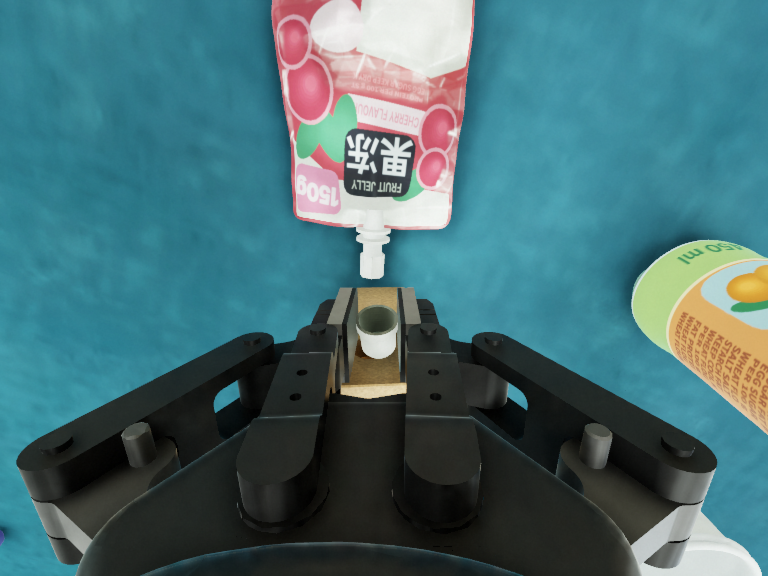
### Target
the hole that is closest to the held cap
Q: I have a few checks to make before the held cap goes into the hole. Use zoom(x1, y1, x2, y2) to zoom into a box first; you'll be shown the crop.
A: zoom(320, 290, 430, 400)
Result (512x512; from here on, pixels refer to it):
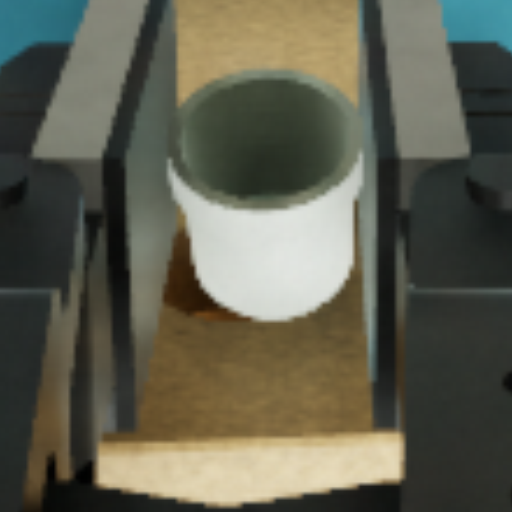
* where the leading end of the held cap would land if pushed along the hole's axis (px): (274, 285)
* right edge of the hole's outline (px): (325, 270)

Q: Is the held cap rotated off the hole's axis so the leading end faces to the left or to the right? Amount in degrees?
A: right, 4°

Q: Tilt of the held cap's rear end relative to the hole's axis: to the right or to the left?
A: left

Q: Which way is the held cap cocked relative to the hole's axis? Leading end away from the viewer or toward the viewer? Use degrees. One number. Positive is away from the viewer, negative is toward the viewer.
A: +17
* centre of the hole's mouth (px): (233, 268)
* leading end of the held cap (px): (274, 267)
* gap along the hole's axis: 1.9 mm
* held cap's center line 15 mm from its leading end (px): (266, 151)

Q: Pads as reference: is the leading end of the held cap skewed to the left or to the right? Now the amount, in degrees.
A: right, 1°
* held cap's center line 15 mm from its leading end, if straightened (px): (278, 120)
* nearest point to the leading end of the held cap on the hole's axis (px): (233, 251)
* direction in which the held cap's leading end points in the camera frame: [0.04, 0.75, 0.65]
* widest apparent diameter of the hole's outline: 180 px
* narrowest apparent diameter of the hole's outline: 100 px
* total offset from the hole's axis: 4.6 mm
